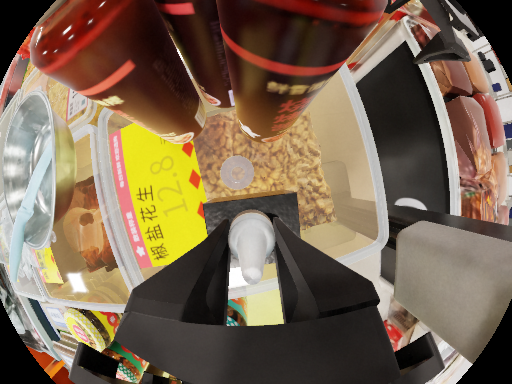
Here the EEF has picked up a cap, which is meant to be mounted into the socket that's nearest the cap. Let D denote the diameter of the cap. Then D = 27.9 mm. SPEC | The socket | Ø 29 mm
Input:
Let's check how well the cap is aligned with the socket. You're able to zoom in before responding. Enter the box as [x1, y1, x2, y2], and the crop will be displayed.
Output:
[180, 170, 300, 290]
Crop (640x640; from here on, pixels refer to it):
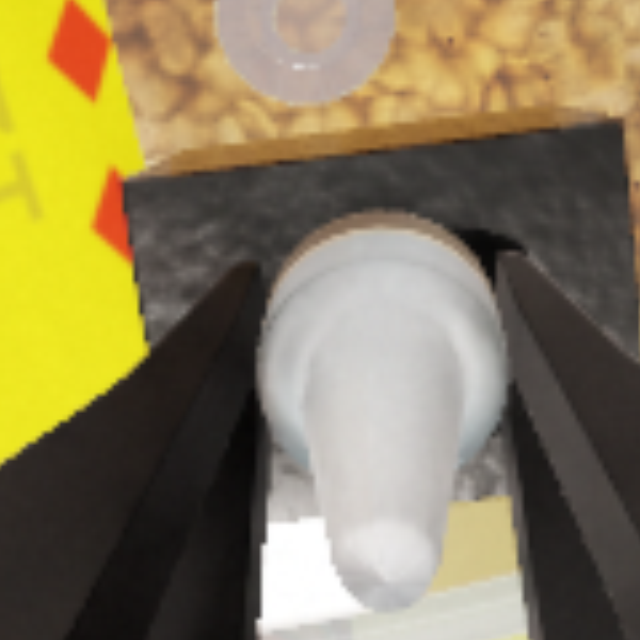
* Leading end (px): (381, 319)
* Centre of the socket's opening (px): (455, 339)
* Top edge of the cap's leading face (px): (381, 209)
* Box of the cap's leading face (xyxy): [268, 209, 494, 422]
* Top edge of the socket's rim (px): (456, 226)
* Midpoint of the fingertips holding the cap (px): (380, 299)
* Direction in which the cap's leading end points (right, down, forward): [-0.03, -0.12, 0.99]
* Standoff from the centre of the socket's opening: 3.2 mm
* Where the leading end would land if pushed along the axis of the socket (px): (381, 313)

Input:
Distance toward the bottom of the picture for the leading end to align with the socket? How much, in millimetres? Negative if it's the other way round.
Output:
3.5

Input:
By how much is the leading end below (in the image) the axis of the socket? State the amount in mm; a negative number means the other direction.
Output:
-3.5

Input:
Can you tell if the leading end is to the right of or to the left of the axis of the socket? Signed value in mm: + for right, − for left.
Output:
-9.5

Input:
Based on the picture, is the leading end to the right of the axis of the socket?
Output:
No

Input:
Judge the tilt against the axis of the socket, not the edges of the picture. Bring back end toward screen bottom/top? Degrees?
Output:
Toward screen top, 4°

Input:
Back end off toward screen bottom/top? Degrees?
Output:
Toward screen bottom, 4°
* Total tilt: 4°
